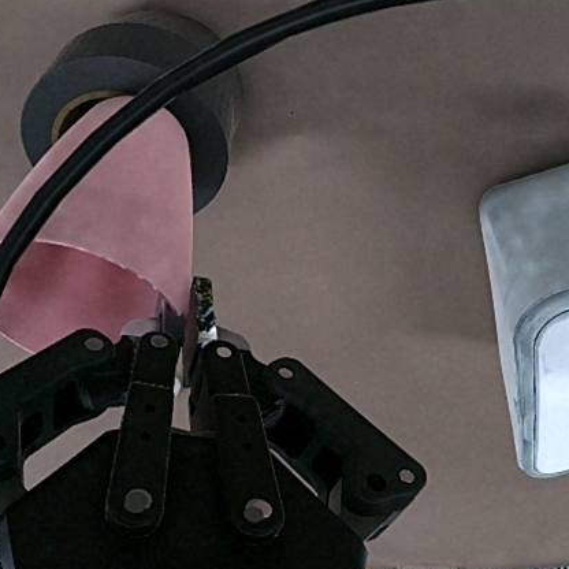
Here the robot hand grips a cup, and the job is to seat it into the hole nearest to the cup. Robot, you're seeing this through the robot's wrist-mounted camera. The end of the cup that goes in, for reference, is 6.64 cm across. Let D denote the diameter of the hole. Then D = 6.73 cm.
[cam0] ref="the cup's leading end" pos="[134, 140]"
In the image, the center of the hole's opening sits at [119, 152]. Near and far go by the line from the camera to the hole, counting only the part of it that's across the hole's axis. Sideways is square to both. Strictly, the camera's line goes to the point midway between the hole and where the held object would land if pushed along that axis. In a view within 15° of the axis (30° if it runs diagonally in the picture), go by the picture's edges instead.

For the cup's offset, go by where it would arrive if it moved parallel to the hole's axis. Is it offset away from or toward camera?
Toward
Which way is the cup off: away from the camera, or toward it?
toward
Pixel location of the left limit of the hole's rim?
[59, 129]
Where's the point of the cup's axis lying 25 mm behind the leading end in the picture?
[122, 173]
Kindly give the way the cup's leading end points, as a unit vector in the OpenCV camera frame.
[0.13, -0.65, 0.75]
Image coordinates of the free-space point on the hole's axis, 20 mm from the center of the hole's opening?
[109, 178]
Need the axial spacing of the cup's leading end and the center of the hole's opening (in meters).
0.004 m
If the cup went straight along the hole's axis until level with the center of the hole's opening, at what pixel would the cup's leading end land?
[136, 136]
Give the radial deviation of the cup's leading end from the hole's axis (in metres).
0.015 m
